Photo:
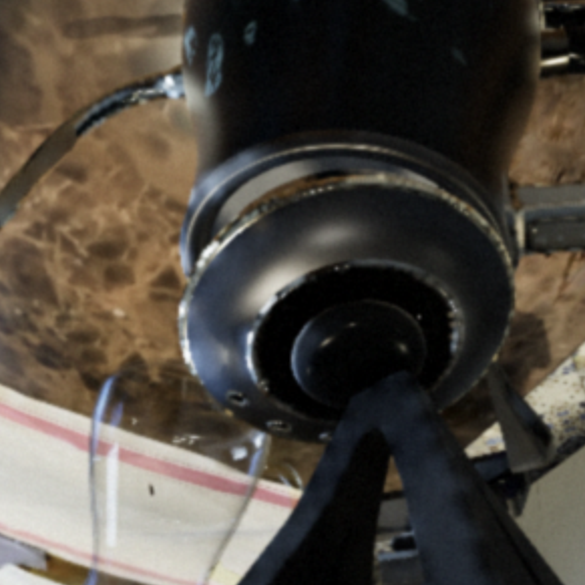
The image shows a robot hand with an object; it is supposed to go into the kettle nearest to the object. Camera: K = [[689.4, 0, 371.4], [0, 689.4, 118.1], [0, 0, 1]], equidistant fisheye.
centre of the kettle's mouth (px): [343, 277]
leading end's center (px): [343, 293]
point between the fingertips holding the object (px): [384, 383]
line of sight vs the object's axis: 37.6 degrees
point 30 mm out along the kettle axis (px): [337, 366]
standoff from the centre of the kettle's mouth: 14.4 mm
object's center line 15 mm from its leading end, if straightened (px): [339, 340]
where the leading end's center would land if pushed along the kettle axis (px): [346, 253]
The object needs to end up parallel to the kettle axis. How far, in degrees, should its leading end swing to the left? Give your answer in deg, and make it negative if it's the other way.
-10.9
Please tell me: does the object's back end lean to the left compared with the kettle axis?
no
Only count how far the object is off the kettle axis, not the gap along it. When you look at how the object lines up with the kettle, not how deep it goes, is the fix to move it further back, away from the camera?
Yes
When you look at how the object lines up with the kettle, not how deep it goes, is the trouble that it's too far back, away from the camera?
No
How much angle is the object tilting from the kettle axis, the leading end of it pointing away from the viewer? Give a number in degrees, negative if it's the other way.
11.6
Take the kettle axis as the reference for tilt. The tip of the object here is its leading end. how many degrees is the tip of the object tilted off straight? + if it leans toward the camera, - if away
-11.6°
